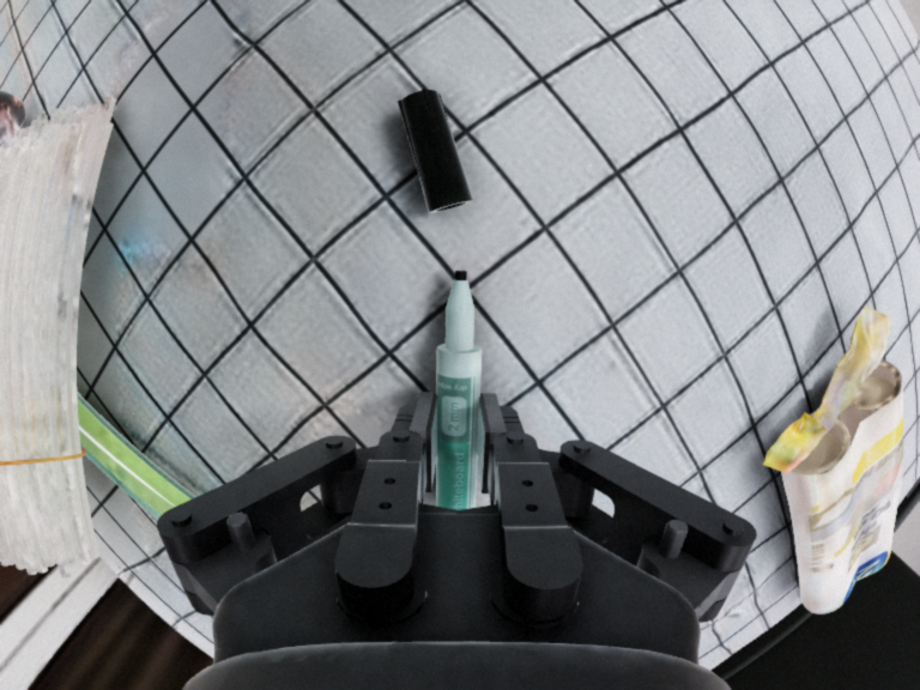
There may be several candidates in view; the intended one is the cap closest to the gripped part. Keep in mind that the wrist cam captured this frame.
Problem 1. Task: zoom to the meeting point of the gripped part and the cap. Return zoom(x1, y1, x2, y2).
zoom(400, 180, 630, 410)
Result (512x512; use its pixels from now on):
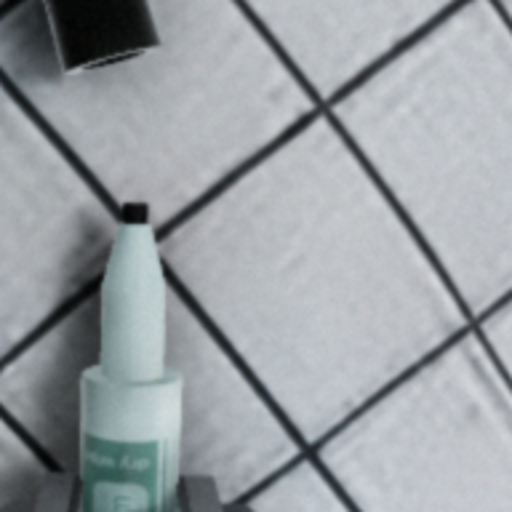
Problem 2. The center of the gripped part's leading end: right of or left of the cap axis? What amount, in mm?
left, 2.7 mm
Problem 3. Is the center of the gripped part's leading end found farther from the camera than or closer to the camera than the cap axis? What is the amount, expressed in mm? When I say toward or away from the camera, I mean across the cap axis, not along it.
Can't tell exactly from this view: probably between 9.0 mm closer and 11.0 mm farther. A closer look or another angle would help.
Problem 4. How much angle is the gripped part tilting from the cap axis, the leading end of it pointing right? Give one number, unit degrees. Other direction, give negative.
17
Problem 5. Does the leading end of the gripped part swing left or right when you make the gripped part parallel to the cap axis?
left
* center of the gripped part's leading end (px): (135, 203)
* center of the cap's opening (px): (113, 60)
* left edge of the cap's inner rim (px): (81, 69)
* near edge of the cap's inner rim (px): (112, 57)
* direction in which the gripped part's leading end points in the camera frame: [0.02, -0.97, -0.23]
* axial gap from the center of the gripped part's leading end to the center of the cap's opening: 22.3 mm
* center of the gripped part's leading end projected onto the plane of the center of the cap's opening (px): (96, 65)
